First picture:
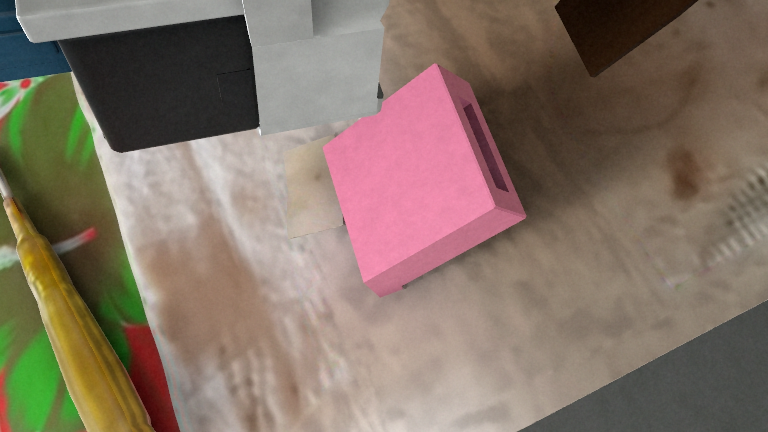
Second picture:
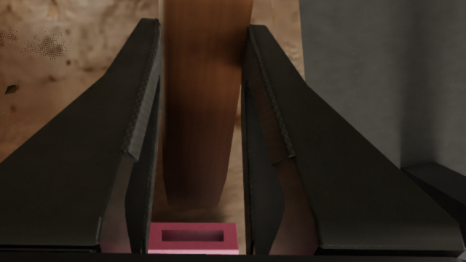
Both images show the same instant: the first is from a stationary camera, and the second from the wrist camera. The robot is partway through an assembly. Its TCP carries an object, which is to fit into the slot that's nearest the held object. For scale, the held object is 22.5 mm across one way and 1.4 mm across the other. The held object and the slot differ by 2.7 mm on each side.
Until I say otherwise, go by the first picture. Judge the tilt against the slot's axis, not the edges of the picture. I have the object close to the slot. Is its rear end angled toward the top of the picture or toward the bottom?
Top

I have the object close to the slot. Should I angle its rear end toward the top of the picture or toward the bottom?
Bottom

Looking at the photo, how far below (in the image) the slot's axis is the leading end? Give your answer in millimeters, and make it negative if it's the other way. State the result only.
-8.1

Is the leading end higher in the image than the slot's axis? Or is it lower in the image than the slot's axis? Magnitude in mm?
Higher, 8.1 mm

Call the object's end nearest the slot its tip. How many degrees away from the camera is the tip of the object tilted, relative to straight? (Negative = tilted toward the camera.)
15.7°

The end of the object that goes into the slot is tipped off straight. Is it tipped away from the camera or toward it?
away

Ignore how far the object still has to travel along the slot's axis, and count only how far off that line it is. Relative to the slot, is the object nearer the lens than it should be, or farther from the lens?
Nearer

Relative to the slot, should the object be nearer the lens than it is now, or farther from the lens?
Farther
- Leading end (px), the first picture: (573, 41)
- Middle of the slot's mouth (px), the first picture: (483, 143)
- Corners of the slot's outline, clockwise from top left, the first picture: (457, 95), (471, 102), (509, 192), (496, 187)
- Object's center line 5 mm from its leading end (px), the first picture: (591, 25)
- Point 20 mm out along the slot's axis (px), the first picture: (550, 99)
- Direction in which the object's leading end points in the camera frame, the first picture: [-0.52, 0.48, 0.71]
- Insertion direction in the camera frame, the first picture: [-0.74, 0.46, 0.49]
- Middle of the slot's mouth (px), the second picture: (192, 235)
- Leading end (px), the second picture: (193, 203)
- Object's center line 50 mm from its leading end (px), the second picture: (198, 123)
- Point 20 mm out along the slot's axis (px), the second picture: (193, 202)
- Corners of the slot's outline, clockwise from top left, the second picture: (161, 229), (223, 230), (224, 241), (160, 241)
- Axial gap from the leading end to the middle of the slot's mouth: 33.3 mm
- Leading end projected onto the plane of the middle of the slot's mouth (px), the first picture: (449, 125)
